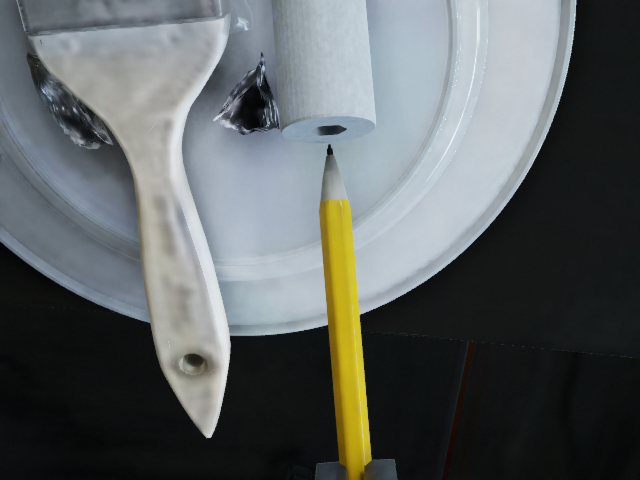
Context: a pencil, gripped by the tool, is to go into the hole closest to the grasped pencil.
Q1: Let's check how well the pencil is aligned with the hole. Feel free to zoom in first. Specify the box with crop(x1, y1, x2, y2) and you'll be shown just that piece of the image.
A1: crop(260, 100, 410, 250)
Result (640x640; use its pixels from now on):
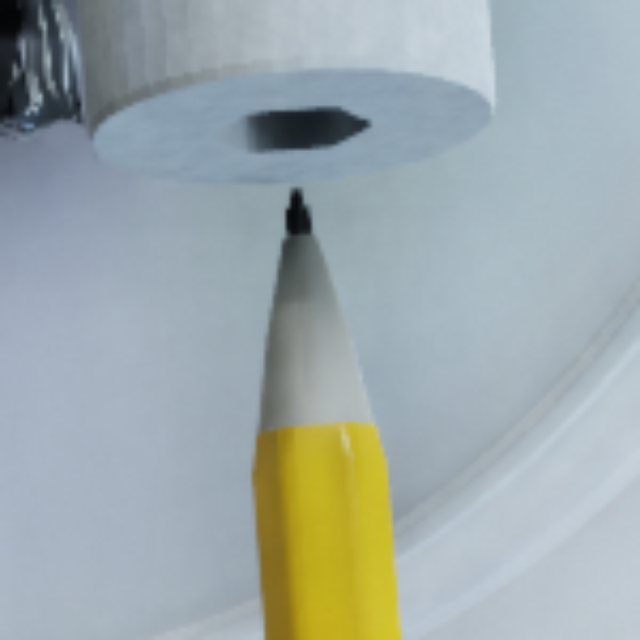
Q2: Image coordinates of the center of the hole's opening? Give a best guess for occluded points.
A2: (292, 130)
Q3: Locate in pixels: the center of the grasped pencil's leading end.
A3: (296, 190)
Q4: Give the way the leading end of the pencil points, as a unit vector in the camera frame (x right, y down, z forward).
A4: [-0.08, -1.00, 0.04]
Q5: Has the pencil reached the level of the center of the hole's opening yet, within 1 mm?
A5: Yes
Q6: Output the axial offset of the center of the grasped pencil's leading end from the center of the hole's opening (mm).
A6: 0.7 mm
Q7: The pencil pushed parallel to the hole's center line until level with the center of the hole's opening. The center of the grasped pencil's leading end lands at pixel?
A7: (295, 177)
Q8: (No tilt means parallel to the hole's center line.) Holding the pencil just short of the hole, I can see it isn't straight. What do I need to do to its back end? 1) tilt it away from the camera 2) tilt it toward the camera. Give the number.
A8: 2
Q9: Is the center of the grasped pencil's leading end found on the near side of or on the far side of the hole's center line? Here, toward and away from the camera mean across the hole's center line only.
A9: Far side
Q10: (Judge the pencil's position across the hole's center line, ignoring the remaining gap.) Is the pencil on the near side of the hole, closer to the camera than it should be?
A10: No
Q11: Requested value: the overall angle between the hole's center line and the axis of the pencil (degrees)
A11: 5.1°
